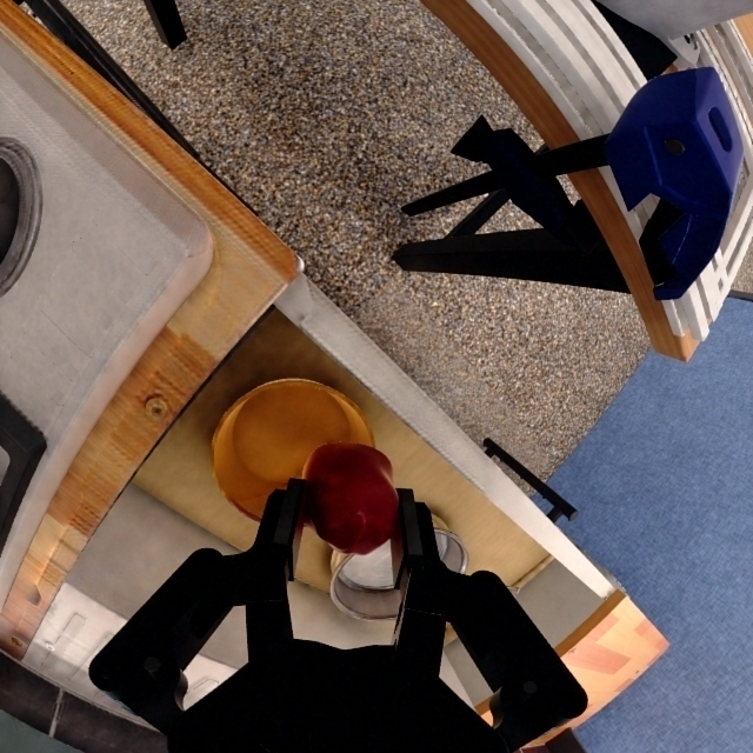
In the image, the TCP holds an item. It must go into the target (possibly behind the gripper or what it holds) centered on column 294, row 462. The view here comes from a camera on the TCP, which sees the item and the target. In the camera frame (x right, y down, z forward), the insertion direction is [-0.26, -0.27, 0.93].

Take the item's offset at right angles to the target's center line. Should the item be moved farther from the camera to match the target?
No

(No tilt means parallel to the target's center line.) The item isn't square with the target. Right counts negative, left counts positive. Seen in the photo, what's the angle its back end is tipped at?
5°

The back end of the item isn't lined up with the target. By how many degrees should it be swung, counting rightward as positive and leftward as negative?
+5°

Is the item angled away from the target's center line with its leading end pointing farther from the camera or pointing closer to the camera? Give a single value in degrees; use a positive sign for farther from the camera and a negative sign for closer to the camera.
-2

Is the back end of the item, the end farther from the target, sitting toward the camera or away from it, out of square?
Away from it

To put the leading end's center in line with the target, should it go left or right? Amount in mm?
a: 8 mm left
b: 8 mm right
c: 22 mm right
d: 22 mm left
d

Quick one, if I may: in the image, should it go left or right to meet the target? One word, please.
left
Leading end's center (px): [346, 478]
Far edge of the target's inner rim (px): [312, 523]
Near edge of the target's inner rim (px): [274, 387]
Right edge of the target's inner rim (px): [371, 443]
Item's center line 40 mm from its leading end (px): [358, 538]
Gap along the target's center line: 18 mm
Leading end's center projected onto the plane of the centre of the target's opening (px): [339, 460]
